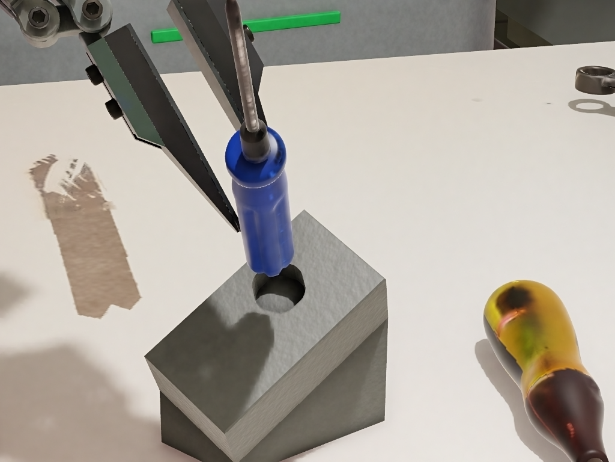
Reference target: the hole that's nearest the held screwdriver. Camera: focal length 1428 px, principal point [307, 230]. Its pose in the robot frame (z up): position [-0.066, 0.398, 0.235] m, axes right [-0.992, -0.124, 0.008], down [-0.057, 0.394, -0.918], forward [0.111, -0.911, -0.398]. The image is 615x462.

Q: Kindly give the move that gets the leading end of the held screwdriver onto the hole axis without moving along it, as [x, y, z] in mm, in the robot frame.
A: [-0.4, -0.6, 0.5]
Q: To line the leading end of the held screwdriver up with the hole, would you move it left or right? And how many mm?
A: Right, 0.6 mm
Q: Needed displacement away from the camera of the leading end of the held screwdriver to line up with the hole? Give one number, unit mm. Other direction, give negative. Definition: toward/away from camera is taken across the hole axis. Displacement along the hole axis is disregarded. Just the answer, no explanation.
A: 0.6
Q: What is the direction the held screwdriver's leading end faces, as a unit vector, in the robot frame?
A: [0.04, -0.67, -0.74]
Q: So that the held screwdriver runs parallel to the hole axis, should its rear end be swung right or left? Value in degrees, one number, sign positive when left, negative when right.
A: 1
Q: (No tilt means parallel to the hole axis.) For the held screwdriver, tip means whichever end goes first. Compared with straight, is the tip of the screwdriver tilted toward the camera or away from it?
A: The tip is tilted 3° away from the camera.
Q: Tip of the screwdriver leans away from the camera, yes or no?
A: Yes
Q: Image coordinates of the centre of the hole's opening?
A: [278, 286]
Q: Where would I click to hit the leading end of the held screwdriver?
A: [270, 259]
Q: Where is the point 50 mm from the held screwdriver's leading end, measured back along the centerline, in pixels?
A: [258, 179]
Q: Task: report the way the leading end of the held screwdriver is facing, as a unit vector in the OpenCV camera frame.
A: [0.04, 0.41, 0.91]
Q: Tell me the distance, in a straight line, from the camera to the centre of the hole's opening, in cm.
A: 41.6 cm
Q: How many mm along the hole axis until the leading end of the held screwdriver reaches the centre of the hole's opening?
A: 19.6 mm
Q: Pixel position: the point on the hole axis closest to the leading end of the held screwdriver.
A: [272, 257]
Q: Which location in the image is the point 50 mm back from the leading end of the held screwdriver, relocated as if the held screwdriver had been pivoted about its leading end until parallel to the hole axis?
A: [251, 170]
